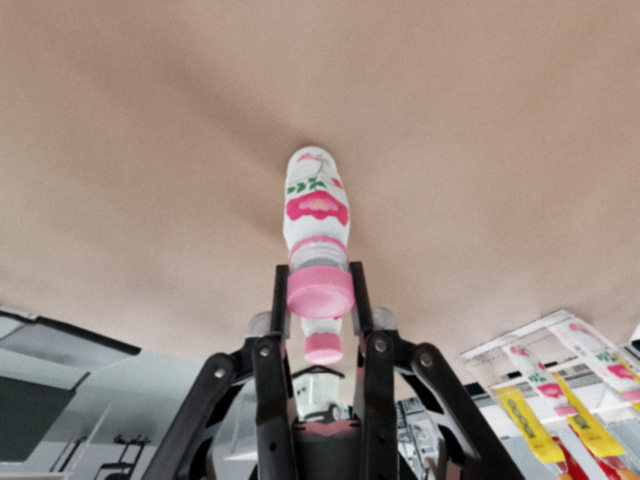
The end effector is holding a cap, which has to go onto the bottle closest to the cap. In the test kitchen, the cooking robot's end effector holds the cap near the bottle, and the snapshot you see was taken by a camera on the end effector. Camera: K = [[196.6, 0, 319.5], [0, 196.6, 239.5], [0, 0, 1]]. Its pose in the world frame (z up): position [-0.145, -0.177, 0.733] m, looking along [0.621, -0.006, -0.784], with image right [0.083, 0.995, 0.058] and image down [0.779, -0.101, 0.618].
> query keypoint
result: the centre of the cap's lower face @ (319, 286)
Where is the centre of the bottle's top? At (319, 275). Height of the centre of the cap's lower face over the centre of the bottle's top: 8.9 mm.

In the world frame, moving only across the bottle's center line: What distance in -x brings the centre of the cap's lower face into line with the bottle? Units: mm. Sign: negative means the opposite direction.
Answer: 0
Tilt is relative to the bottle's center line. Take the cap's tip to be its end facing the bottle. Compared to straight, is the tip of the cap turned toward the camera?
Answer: Yes
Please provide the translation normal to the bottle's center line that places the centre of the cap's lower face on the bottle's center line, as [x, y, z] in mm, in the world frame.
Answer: [0.4, 0.4, 0.0]
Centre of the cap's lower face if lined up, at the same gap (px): (320, 286)
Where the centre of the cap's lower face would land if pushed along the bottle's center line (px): (319, 275)
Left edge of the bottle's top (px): (292, 277)
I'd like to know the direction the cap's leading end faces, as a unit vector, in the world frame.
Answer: [-0.11, 0.02, -0.99]
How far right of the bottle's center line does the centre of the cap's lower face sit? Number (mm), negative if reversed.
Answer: 0
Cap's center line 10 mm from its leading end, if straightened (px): (321, 300)
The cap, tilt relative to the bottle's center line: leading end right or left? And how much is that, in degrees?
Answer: Right, 1°
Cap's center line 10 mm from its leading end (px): (320, 301)
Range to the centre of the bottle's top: 12.7 cm
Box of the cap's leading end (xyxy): [285, 265, 354, 302]
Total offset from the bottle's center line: 1 mm
